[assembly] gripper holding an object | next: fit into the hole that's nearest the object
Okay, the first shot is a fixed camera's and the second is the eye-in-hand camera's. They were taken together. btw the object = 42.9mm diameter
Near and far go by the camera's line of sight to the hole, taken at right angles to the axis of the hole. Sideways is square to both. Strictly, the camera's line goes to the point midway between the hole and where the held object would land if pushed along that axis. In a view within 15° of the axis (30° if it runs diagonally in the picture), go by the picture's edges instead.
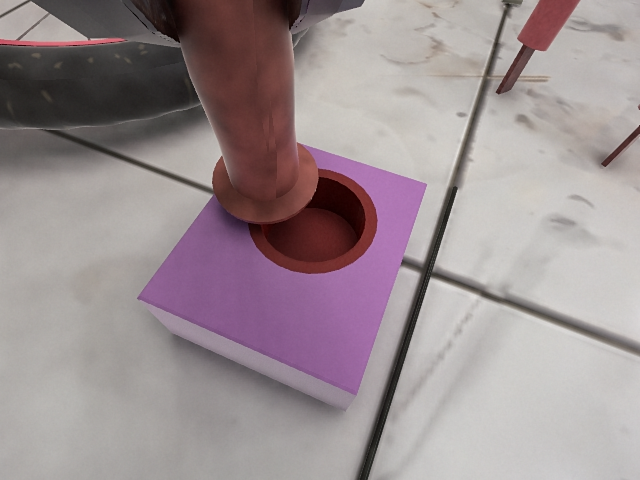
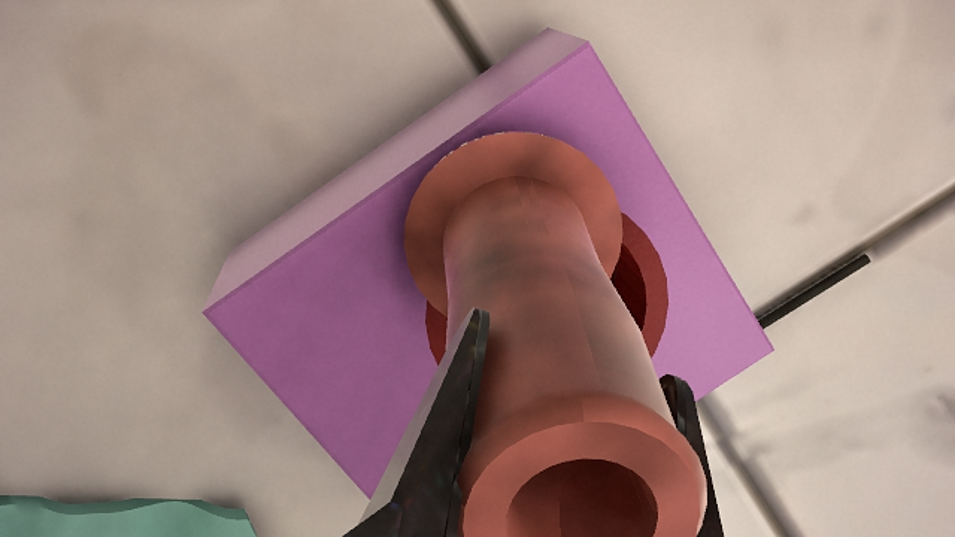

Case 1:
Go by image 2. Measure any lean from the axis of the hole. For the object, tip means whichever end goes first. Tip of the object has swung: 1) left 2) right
2
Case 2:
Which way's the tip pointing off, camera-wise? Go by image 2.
Toward the camera.
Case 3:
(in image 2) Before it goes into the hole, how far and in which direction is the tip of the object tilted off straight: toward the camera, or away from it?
2.0° toward the camera
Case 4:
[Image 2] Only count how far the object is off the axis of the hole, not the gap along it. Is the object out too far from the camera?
No
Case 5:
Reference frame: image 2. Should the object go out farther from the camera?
Yes
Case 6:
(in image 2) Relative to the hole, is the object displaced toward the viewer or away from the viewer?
Toward the viewer
